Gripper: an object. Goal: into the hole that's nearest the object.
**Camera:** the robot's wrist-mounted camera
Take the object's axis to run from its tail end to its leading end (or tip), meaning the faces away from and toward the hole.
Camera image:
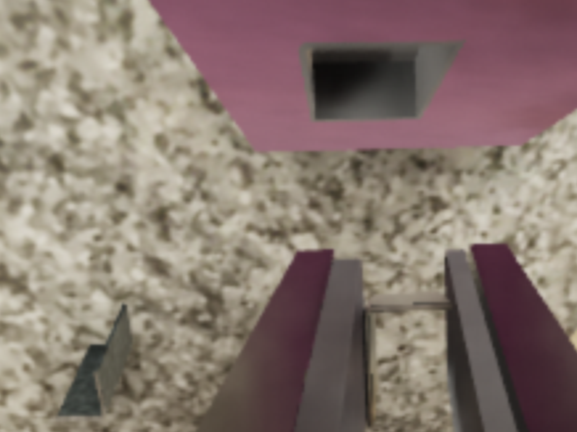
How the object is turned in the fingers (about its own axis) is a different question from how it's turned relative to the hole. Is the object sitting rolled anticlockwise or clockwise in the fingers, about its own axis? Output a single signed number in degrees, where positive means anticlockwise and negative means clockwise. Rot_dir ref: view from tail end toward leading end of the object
-1

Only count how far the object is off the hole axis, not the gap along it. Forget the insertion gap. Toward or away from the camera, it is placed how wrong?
Too far away from the camera

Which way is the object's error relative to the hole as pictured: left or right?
Right

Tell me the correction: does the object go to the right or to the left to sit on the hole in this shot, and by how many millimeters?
To the left, 3 millimeters
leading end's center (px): [406, 297]
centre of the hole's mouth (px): [372, 89]
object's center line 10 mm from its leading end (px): [409, 383]
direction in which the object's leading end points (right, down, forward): [-0.04, -1.00, -0.08]
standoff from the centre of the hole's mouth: 23 mm
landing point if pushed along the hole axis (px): [397, 95]
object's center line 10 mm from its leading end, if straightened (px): [409, 383]
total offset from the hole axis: 4 mm
